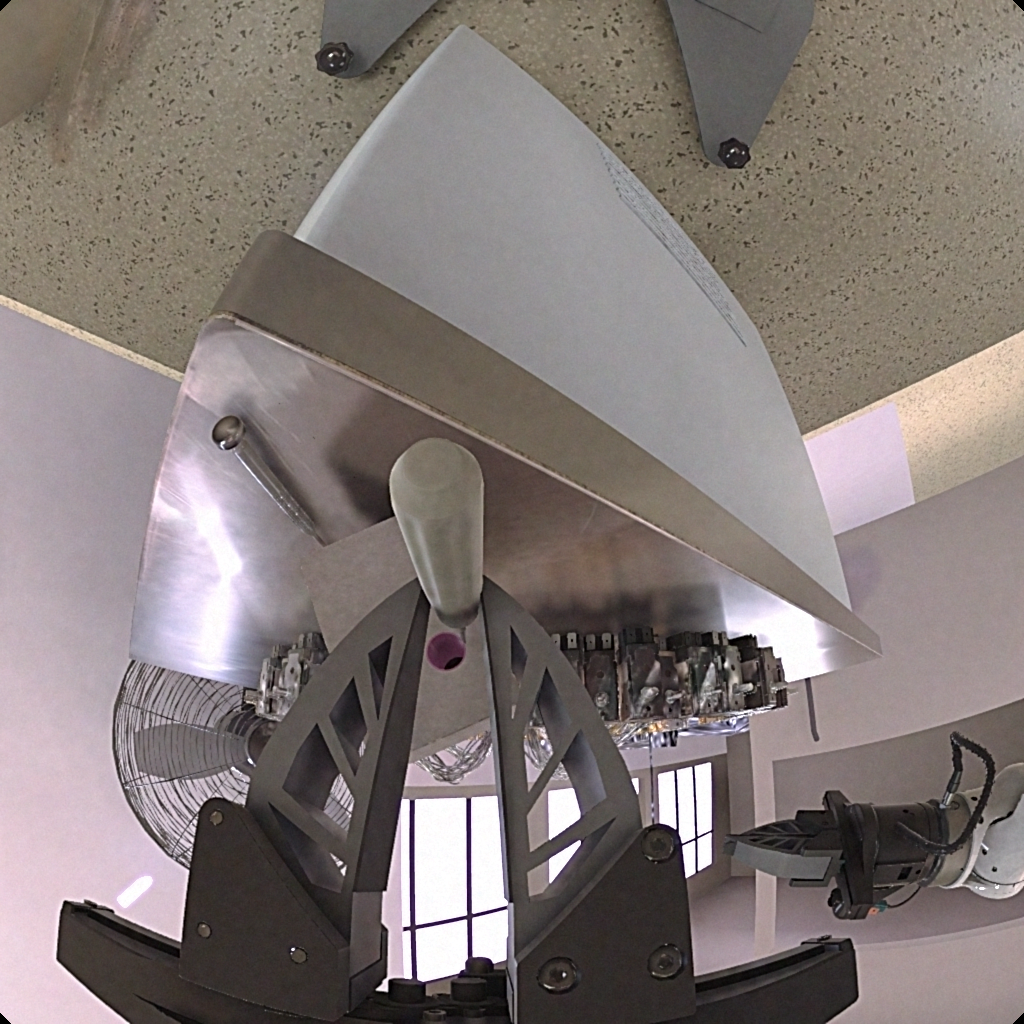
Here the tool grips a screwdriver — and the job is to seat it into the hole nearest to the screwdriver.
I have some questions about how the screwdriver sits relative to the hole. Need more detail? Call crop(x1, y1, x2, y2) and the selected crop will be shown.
crop(390, 550, 540, 700)
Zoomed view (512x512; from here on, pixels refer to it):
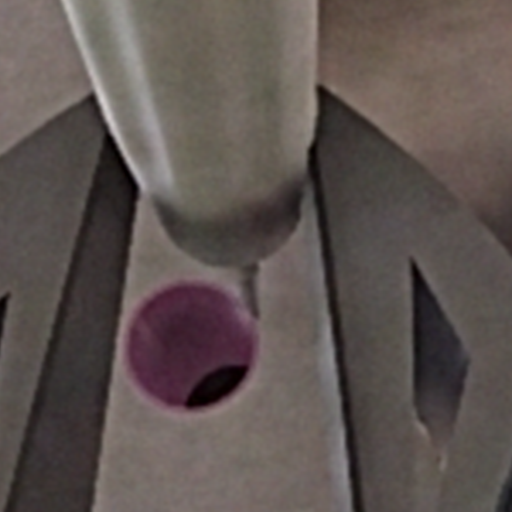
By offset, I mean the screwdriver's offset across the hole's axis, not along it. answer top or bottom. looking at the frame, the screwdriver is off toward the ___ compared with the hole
top
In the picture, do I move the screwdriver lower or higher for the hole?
Move it lower in the picture.
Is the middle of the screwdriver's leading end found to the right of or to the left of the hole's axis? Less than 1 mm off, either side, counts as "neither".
Right
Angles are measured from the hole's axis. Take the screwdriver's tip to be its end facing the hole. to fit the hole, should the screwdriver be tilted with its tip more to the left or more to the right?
right
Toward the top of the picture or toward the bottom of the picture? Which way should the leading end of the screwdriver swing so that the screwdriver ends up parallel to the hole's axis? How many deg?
1° up
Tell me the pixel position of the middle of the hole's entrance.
(190, 346)
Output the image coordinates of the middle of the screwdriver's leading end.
(251, 314)
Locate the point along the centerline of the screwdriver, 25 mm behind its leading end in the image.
(238, 240)
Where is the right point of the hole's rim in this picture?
(253, 347)
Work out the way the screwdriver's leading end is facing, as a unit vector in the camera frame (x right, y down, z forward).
[-0.05, 0.48, 0.88]
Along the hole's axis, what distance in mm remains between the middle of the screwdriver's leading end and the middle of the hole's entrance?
Unclear from nearly end-on: probably 0 to 6 mm. A look from the side would help.
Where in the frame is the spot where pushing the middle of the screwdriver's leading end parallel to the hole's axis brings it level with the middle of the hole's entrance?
(253, 317)
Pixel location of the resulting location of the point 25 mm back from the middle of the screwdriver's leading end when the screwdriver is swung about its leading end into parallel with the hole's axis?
(221, 244)
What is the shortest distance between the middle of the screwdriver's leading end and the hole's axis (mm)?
6.4
